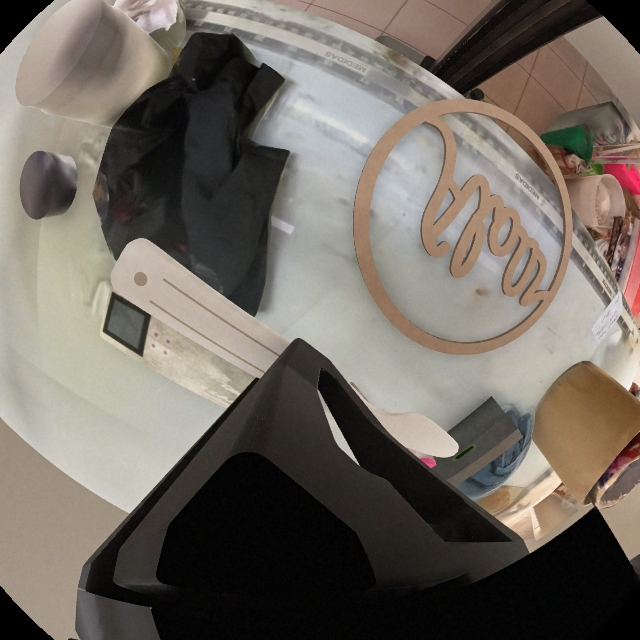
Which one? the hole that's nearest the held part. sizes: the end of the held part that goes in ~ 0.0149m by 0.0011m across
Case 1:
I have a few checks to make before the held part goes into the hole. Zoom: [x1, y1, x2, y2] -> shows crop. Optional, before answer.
[410, 410, 510, 510]
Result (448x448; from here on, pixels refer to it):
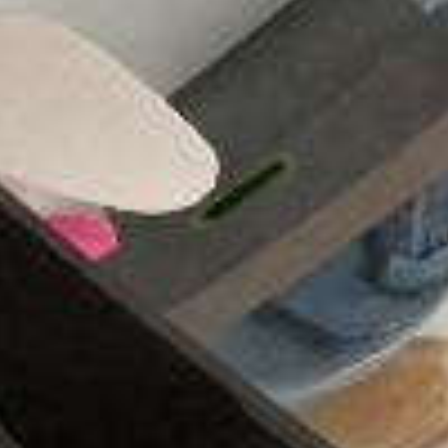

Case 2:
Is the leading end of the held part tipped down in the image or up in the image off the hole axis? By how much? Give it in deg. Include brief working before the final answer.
Leading end at [201, 193]
50 mm back along its center line: [46, 114]
If it were straight, that would be at [48, 102]
The difference has a component of 10.2 px down in the image
At about 7.94 px/mm, that's 10.2 / 7.94 = 1.3 mm
Its tail end leans asin(1.3 / 50) = 1° that way, so its leading end points up in the image
=> up, 1°

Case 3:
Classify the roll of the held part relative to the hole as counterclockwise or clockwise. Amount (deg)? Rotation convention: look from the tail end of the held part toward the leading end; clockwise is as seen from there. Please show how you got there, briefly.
Across its leading end, its midline runs from [184, 208] to [218, 179]
Matched to the hole, that would run from [183, 206] to [219, 180]
So it's rolled about 6° counterclockwise
=> counterclockwise, 6°

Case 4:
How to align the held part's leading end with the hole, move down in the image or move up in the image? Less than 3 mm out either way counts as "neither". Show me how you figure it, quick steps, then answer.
Leading end at [201, 193], hole at [243, 192]
Gap along the axis ≈ 34.4 mm
Pushed straight in, it lands at [271, 234]
Its miss has a component of 50.8 px down in the image
Scale that way ≈ 5.53 px/mm
Offset = 50.8 / 5.53 = 9.2 mm
=> up

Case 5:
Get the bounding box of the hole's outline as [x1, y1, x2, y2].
[201, 159, 285, 223]

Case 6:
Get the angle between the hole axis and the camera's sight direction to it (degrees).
23°

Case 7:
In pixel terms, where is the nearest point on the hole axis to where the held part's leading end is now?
[169, 145]
